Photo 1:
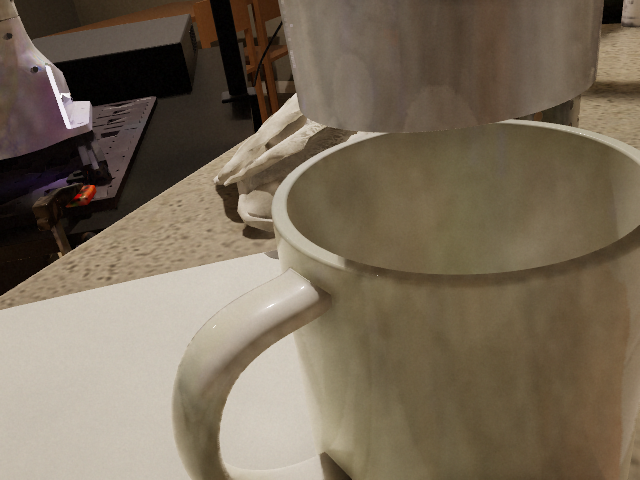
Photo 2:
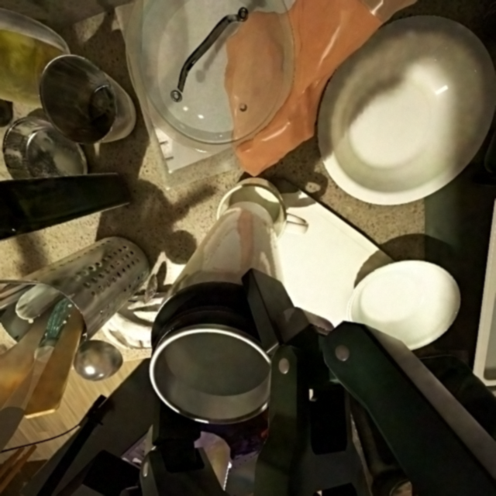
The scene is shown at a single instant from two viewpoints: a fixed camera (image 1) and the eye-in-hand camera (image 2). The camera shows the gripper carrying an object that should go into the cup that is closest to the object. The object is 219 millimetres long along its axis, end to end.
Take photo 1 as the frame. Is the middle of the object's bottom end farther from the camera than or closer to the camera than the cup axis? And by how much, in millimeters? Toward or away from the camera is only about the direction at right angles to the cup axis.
8.6 mm farther
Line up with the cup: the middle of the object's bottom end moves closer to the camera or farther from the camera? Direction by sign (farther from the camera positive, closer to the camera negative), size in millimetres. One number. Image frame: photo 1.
-8.6
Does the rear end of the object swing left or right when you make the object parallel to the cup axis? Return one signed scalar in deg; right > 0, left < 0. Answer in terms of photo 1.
1
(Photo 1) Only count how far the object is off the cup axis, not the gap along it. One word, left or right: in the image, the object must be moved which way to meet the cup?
right
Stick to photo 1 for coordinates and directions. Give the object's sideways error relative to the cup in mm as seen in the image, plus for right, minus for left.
-3.6 mm
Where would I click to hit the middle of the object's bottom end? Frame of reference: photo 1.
(439, 83)
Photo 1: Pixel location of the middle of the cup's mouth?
(456, 179)
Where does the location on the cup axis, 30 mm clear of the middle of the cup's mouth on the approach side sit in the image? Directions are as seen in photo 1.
(454, 54)
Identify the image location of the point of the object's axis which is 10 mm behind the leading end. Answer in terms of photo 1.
(436, 41)
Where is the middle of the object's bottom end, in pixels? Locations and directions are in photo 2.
(246, 229)
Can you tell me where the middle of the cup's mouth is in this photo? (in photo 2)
(251, 219)
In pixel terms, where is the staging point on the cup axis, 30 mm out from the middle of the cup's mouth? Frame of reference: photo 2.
(250, 225)
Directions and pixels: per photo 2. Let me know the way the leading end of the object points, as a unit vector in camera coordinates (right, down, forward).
[0.05, -0.36, 0.93]
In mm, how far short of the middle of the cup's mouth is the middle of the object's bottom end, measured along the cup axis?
21.7 mm
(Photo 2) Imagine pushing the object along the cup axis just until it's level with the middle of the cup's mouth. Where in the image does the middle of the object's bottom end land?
(247, 224)
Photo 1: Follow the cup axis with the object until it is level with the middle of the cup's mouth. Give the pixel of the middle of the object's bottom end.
(441, 166)
